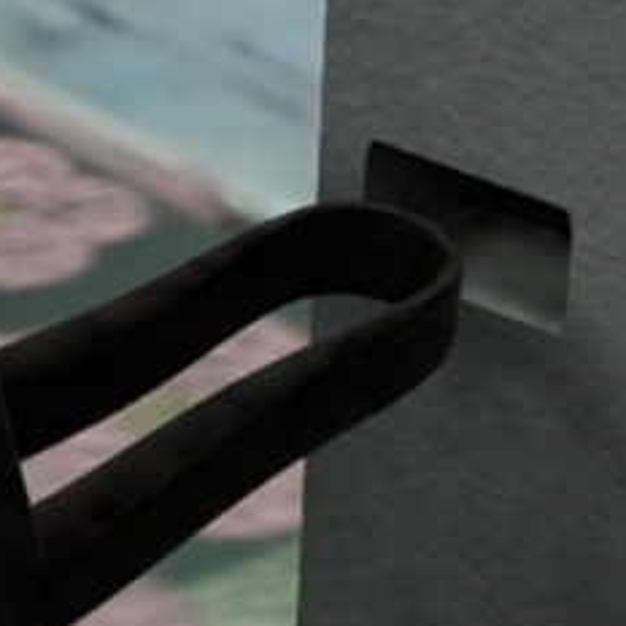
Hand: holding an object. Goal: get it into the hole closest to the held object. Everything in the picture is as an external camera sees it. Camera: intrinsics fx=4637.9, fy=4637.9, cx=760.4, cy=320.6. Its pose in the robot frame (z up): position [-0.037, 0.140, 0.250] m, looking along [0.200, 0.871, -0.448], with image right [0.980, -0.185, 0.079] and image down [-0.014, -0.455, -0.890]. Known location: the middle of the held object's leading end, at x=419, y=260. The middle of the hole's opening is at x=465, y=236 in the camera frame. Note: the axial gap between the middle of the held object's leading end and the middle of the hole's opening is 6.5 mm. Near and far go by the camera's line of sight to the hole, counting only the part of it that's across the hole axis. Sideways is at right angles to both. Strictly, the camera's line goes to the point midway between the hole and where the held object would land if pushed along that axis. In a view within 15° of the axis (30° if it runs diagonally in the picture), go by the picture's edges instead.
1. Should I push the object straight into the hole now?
Not yet. Turn the object 6° counterclockwise, as seen from its rear end. Then slide it straight in.

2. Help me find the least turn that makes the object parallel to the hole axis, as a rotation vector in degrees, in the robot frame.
[0, 0, 0]

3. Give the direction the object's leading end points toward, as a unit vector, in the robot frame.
[0.68, 0.73, 0.00]

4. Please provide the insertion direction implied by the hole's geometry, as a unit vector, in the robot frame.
[0.68, 0.73, 0.00]

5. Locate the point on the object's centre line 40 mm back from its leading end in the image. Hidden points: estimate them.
x=107, y=435

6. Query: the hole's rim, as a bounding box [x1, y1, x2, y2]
[360, 136, 574, 338]

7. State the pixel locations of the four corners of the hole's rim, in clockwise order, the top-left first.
x=366, y=136, x=574, y=211, x=564, y=338, x=360, y=260

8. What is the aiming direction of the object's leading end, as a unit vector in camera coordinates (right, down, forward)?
[0.53, -0.34, 0.77]

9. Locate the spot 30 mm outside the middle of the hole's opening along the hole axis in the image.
x=241, y=361

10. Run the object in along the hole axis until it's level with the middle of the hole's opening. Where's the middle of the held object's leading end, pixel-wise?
x=465, y=234

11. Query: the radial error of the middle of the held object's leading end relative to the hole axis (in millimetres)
0.2 mm

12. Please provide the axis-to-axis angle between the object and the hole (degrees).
0°
